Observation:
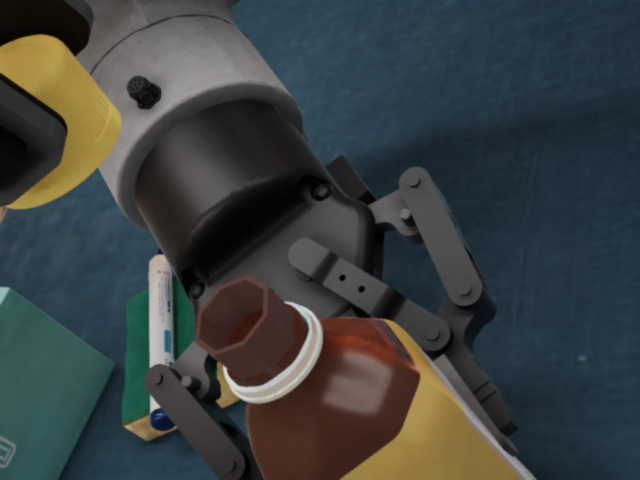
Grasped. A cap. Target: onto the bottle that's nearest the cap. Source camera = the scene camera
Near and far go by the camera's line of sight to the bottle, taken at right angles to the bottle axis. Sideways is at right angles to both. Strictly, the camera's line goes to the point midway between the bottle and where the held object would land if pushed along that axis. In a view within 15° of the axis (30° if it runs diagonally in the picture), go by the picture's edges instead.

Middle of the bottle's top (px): [230, 314]
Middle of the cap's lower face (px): [58, 154]
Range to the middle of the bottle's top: 24.2 cm
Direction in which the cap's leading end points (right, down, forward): [0.40, 0.61, 0.68]
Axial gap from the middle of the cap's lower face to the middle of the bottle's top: 71.6 mm
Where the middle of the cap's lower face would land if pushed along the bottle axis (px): [254, 334]

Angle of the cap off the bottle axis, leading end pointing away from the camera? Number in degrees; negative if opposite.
+4

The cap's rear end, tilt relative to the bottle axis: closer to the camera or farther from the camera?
Closer

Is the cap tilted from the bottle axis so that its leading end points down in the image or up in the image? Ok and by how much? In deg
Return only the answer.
Down, 5 degrees

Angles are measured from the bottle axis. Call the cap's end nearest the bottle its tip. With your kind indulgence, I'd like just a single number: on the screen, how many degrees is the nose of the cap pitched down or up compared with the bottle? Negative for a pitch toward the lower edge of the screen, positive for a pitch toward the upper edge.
-5°

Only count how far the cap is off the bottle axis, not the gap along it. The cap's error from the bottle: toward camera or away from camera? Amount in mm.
Toward camera, 12.6 mm.
